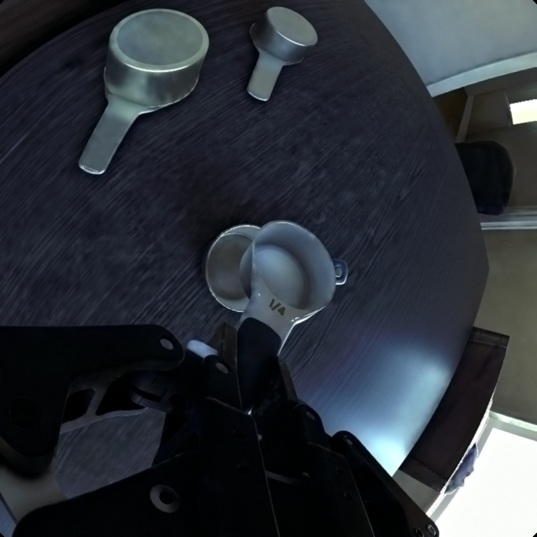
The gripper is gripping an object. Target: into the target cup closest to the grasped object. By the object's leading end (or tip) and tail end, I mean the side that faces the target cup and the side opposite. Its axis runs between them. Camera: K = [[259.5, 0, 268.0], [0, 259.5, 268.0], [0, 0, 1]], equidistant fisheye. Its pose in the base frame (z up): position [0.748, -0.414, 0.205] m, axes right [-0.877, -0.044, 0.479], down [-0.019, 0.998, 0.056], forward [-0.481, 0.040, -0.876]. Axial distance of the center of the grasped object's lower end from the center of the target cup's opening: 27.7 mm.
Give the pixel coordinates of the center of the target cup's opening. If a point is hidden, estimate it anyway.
(248, 268)
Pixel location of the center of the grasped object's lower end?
(276, 279)
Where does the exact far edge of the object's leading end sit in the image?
(309, 284)
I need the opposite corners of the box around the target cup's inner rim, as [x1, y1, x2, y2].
[207, 226, 284, 309]
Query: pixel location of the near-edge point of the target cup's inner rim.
(207, 261)
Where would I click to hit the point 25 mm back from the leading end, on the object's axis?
(298, 263)
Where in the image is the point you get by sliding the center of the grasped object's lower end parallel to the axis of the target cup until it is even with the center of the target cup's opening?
(258, 275)
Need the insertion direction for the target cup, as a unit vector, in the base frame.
[0.00, 0.00, -1.00]
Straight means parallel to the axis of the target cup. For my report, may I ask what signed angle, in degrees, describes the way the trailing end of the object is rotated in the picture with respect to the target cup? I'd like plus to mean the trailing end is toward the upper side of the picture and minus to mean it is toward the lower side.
+28°
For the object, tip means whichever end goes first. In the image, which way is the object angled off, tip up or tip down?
Tip down
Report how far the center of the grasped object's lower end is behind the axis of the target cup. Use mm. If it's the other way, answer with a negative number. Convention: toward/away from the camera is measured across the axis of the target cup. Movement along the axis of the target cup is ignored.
8.8
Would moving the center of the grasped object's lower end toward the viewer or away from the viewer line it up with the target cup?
toward
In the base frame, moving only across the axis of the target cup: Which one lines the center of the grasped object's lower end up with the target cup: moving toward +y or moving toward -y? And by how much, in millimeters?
-y, 5.5 mm
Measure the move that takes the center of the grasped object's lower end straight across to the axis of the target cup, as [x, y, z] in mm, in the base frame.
[8.1, -5.5, 0.0]
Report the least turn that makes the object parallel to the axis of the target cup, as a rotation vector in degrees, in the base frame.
[-28, 3, 0]
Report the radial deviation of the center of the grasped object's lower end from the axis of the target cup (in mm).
9.8 mm
